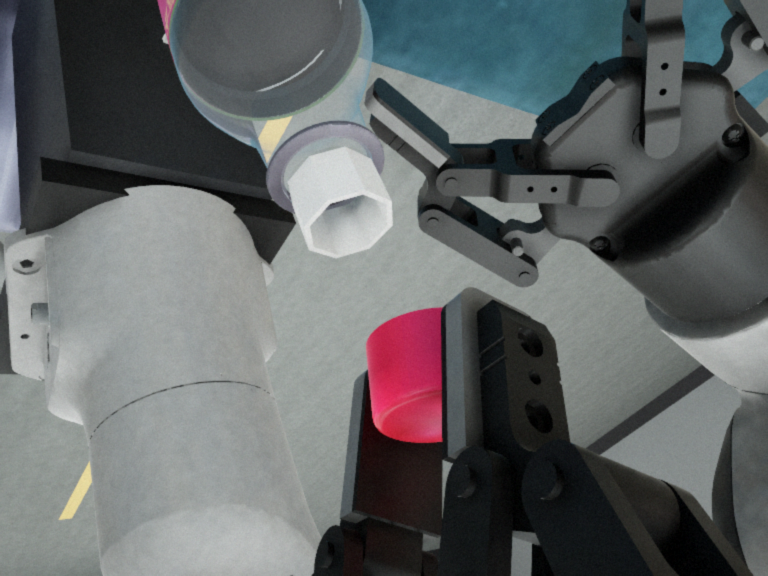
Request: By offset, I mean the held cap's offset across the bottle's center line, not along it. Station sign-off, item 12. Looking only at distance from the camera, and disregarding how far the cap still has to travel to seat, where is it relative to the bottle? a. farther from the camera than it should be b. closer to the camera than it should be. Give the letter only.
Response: a
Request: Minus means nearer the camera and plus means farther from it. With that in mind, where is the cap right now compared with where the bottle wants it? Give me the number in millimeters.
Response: +6 mm
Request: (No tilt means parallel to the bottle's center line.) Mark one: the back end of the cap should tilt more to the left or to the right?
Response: right
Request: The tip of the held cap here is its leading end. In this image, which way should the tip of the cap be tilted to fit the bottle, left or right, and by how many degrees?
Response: Left, 14 degrees
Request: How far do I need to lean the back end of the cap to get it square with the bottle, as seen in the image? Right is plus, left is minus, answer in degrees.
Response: 14°
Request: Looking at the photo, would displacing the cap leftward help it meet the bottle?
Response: Yes
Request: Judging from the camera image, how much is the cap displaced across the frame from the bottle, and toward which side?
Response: 7 mm toward the right
